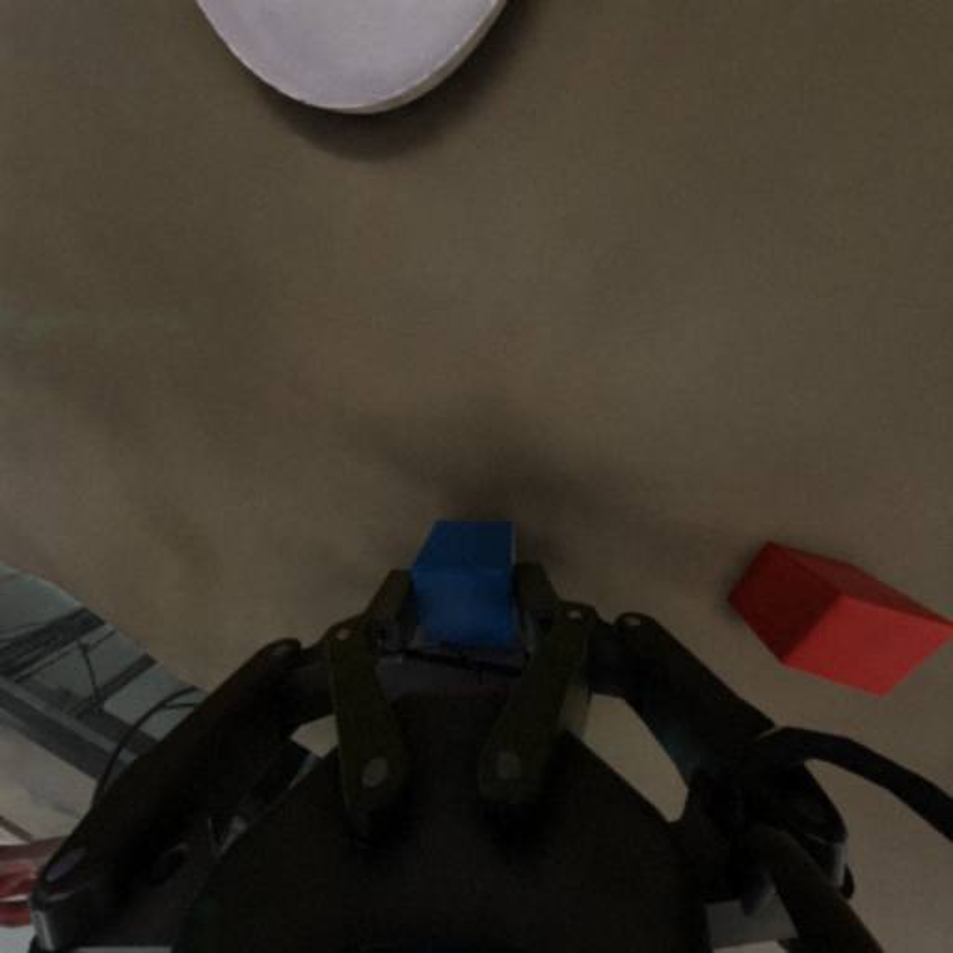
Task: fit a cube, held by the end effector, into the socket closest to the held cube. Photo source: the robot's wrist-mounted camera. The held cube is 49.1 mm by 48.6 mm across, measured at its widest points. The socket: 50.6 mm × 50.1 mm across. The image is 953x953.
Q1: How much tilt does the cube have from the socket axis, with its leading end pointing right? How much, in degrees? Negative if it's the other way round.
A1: +1.4
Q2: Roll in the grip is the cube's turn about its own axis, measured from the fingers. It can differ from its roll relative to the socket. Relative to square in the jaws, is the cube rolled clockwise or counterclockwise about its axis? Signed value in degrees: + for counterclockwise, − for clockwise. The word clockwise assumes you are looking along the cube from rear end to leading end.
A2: -10.3
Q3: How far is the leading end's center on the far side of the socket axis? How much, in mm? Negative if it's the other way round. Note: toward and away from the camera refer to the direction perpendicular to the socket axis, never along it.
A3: -2.0
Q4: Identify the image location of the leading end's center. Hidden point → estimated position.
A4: [474, 610]
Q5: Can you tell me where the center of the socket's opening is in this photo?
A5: [475, 612]
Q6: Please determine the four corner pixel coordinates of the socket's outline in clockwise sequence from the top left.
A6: [447, 581], [518, 588], [512, 655], [421, 641]
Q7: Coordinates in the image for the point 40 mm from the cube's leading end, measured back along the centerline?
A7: [468, 555]
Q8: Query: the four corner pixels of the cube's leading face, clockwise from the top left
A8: [445, 581], [515, 584], [513, 650], [422, 642]
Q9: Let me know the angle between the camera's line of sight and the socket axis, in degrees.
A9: 46.1 degrees
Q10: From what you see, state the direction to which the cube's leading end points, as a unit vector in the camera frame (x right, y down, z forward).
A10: [0.07, 0.94, 0.34]
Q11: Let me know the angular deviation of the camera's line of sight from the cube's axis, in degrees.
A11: 44.8 degrees
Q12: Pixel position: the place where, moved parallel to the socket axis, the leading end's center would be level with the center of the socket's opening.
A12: [474, 615]
